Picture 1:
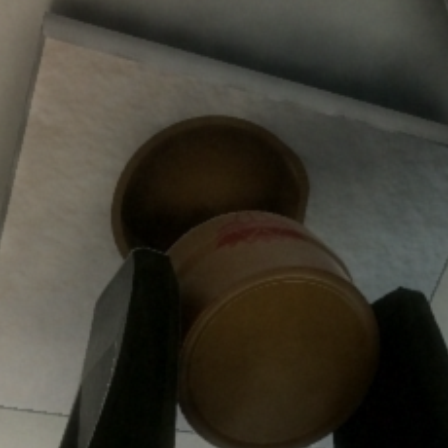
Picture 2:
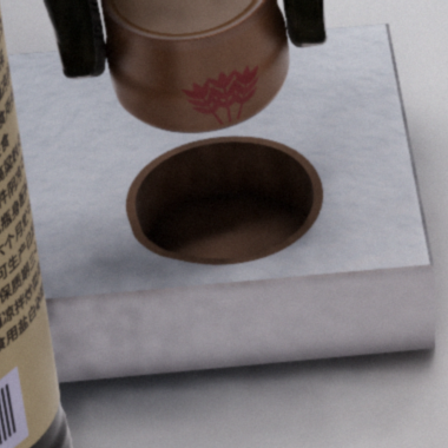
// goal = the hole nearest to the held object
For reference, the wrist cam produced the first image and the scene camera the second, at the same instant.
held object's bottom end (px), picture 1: [240, 301]
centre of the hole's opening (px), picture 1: [212, 210]
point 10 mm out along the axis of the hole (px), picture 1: [221, 232]
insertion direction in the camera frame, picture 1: [-0.21, -0.43, 0.88]
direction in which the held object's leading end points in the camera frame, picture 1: [-0.29, -0.37, 0.88]
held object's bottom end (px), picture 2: [201, 74]
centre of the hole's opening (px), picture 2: [223, 198]
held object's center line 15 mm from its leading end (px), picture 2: [190, 13]
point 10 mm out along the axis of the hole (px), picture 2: [220, 158]
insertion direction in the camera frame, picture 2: [0.01, 0.72, 0.69]
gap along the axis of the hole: 26.7 mm
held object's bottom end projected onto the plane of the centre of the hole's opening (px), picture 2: [211, 183]
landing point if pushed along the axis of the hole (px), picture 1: [215, 235]

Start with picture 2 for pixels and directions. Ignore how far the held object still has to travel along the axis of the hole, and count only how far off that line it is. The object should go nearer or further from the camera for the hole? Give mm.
Nearer, 5.0 mm.

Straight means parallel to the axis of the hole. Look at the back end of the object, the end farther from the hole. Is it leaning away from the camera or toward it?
Toward it

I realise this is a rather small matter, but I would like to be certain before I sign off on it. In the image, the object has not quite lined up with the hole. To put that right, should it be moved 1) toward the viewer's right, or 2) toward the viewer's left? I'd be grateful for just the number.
1

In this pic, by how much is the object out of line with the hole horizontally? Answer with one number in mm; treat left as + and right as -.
+2.1 mm
